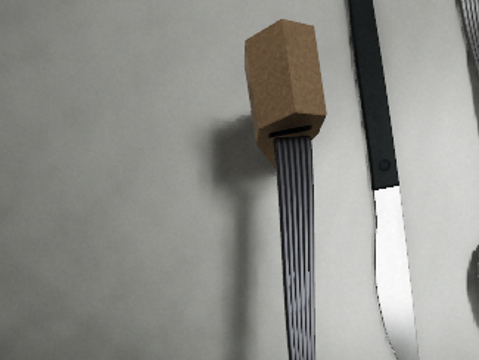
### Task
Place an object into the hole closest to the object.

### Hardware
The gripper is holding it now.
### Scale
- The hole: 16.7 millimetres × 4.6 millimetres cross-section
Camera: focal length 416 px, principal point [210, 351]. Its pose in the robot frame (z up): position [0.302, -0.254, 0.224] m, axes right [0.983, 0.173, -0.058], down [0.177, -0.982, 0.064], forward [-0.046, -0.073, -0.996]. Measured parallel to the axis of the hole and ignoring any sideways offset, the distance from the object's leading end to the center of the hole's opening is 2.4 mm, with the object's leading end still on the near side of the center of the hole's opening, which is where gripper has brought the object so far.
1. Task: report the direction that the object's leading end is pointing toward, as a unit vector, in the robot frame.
[-0.21, 0.97, -0.12]
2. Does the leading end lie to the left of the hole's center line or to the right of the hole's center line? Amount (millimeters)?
0 mm
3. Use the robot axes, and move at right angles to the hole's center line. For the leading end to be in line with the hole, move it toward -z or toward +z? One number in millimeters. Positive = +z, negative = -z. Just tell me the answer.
0
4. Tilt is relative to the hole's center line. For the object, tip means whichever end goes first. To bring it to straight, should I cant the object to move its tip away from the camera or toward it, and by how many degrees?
Tip toward the camera, 8°
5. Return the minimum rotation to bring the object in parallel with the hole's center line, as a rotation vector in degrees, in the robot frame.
[7, 2, 7]
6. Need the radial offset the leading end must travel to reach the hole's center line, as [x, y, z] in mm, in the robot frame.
[-0.4, -0.1, -0.4]
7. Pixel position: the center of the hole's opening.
[290, 131]
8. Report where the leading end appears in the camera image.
[292, 136]
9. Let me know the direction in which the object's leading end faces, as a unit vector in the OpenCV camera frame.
[-0.03, -1.00, 0.06]
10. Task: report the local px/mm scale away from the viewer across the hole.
1.0
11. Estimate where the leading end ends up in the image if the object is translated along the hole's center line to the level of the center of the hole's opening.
[291, 130]
